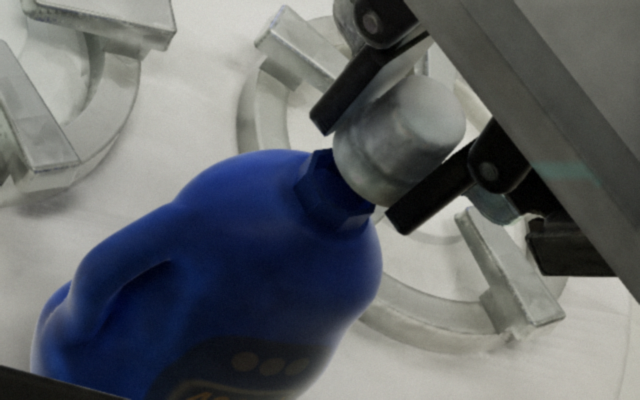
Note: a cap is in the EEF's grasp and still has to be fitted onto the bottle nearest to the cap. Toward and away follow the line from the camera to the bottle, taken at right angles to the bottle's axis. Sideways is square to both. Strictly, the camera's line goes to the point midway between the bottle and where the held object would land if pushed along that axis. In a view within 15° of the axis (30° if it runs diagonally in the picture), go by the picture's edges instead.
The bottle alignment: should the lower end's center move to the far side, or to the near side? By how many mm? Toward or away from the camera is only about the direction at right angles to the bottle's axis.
Near side, 6.7 mm

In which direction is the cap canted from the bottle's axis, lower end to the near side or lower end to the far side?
Far side
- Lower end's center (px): x=377, y=161
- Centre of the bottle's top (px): x=344, y=181
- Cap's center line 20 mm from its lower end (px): x=423, y=118
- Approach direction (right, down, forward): [-0.51, 0.54, 0.67]
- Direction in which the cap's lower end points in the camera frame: [-0.47, 0.46, 0.75]
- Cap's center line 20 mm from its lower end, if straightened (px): x=425, y=111
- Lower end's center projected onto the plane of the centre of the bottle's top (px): x=365, y=174
